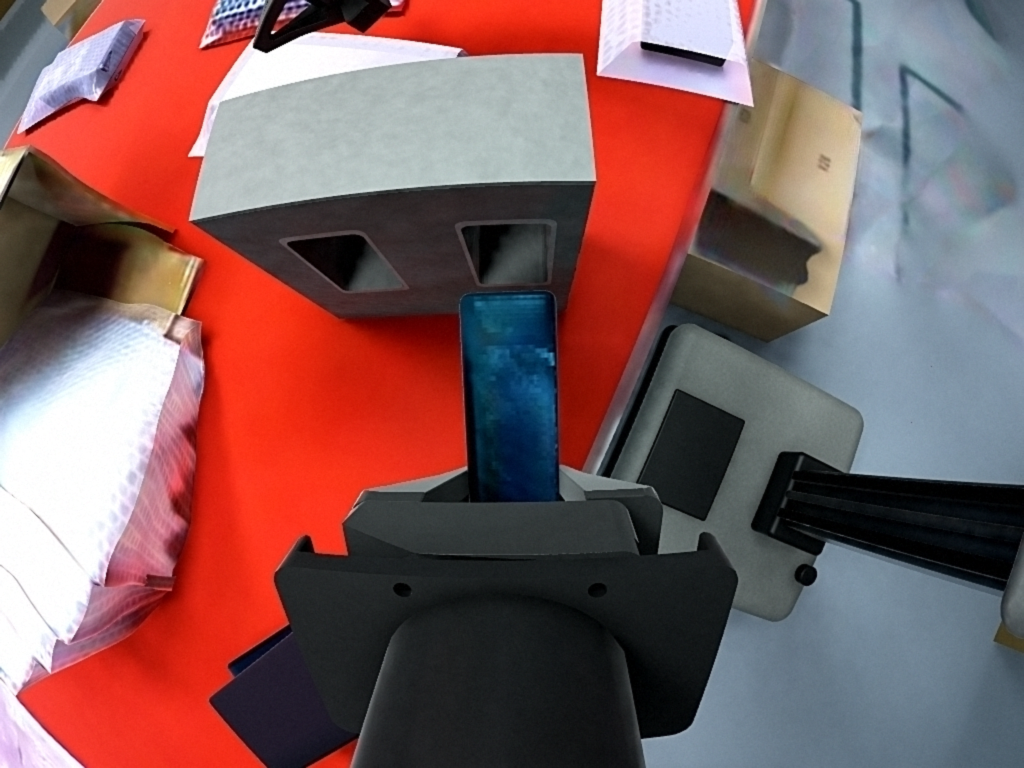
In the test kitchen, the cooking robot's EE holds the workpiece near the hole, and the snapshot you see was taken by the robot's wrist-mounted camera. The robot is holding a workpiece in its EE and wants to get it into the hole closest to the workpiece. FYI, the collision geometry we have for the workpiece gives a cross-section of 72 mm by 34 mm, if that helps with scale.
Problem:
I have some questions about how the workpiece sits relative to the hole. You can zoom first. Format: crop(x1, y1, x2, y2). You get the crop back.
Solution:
crop(220, 150, 700, 630)
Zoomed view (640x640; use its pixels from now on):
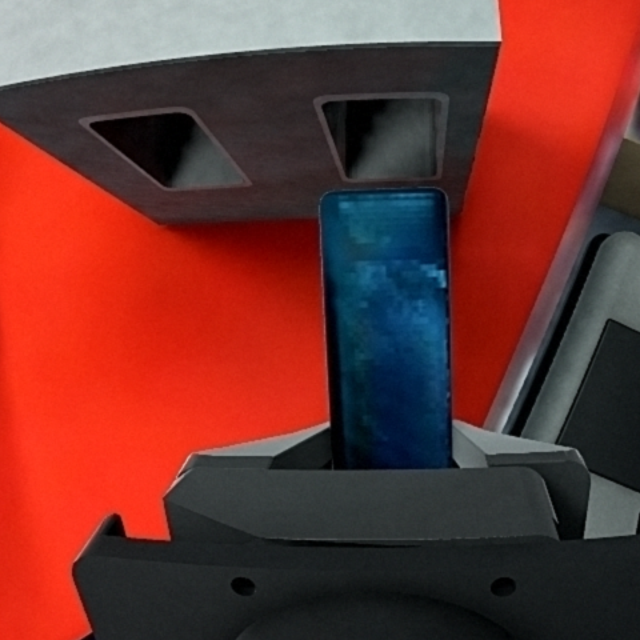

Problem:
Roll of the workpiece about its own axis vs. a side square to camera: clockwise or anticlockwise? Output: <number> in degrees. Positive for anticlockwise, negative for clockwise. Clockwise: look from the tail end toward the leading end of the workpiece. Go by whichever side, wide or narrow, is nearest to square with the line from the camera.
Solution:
2

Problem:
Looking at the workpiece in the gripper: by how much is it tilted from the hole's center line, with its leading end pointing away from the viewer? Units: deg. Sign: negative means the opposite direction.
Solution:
-15

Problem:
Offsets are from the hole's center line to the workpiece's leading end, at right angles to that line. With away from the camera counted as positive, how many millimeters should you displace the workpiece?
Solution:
13 mm

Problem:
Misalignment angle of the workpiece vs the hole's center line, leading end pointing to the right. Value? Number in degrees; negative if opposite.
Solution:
-1

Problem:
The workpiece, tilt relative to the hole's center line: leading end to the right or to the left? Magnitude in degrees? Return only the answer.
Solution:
Left, 1°

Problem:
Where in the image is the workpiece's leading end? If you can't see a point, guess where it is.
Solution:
(387, 191)

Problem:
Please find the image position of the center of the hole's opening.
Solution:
(386, 144)

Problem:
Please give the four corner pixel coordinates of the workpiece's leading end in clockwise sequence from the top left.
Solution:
(320, 190), (444, 186), (435, 193), (347, 195)

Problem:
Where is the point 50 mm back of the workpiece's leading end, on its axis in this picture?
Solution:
(392, 349)

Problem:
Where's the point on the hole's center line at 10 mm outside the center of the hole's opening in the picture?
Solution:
(387, 172)

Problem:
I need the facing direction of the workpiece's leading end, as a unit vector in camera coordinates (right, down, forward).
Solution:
[-0.03, -0.99, -0.15]

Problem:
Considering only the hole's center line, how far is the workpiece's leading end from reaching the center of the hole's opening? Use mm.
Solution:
21 mm

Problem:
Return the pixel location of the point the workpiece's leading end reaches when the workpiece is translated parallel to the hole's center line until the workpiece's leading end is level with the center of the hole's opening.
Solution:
(386, 130)
